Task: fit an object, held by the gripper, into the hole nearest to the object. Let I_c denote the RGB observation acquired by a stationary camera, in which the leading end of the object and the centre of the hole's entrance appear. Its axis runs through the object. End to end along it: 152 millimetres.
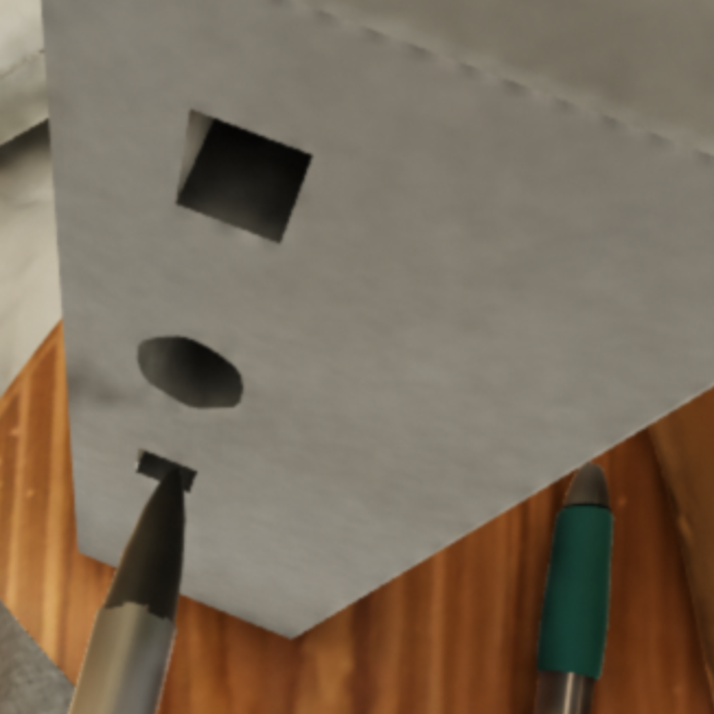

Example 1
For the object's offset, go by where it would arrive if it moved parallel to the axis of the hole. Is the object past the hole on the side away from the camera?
Yes
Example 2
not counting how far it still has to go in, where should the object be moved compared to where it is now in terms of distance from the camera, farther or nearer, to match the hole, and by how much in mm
nearer, 8.2 mm
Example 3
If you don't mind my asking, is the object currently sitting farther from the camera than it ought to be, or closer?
farther
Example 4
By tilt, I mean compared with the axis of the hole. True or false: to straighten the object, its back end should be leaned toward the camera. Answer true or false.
false
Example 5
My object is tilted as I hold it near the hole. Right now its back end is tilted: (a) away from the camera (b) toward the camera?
b
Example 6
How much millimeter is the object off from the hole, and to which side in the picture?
2.6 mm to the right
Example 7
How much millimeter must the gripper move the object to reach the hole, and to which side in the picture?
2.6 mm to the left
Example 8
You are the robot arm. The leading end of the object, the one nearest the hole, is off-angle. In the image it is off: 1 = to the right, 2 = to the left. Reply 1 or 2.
2
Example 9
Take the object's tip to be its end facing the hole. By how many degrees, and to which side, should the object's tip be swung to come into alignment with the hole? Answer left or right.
7 degrees, right
